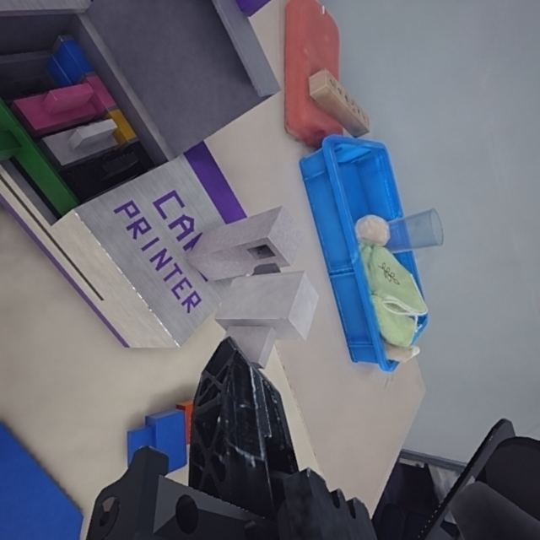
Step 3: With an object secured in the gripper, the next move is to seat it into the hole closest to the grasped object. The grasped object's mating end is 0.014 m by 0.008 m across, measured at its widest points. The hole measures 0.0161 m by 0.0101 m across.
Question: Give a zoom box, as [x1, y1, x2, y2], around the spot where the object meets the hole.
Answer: [170, 230, 320, 380]
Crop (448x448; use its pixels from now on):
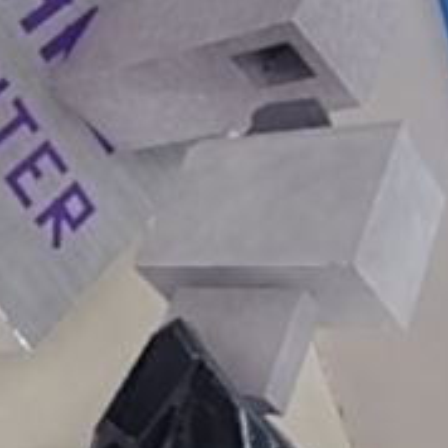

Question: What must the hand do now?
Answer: Roll the object 6° anticlockwise, as seen from its tail end. Shift the object 8.0 mm to the left and 5.0 mm further from the camera. Then push it straight in.

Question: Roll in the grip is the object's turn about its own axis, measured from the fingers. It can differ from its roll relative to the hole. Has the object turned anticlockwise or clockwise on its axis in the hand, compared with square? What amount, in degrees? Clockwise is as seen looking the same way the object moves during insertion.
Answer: Clockwise, 5°
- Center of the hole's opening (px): (272, 66)
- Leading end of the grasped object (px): (298, 108)
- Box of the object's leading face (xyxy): [263, 93, 334, 122]
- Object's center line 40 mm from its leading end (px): (220, 291)
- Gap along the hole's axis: 9.9 mm
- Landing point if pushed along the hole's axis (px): (316, 70)
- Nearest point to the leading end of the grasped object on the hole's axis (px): (254, 104)
